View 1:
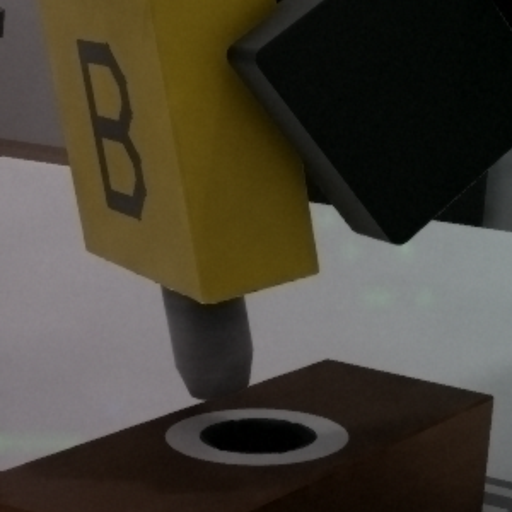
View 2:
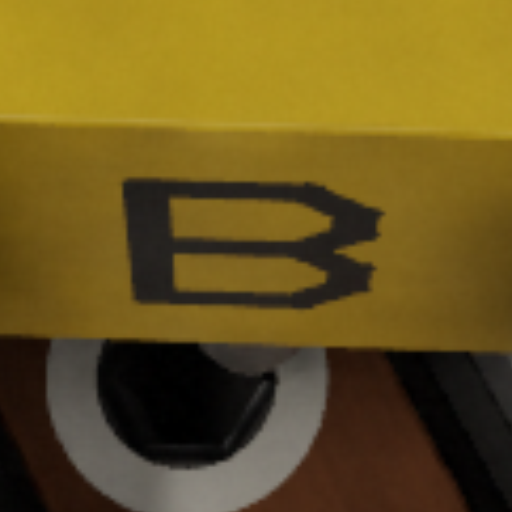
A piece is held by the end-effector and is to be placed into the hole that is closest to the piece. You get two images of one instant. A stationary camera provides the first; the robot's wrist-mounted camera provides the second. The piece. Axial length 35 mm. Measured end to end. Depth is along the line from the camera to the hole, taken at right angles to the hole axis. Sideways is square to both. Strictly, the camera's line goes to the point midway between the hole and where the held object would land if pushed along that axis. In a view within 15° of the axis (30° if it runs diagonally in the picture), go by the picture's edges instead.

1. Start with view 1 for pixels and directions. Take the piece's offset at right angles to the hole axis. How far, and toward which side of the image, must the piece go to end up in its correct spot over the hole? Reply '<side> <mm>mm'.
right 3.2mm
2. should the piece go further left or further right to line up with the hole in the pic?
further right
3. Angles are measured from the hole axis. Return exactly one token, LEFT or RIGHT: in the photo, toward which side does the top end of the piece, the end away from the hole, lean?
LEFT
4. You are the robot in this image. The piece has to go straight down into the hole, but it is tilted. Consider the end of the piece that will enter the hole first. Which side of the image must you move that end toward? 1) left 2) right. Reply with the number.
1
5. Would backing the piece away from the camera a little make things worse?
Yes
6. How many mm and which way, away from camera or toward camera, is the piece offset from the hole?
2.2 mm away from the camera.
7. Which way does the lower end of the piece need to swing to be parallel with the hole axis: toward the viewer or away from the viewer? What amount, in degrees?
toward, 1.3°
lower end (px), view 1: (220, 391)
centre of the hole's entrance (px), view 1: (259, 435)
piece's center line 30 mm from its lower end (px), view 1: (156, 31)
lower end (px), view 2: (250, 331)
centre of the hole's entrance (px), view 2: (186, 378)
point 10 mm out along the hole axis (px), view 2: (165, 357)
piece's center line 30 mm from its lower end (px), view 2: (255, 71)
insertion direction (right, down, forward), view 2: [0.11, 0.16, 0.98]
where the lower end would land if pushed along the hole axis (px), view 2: (254, 338)
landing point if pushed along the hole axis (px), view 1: (217, 426)
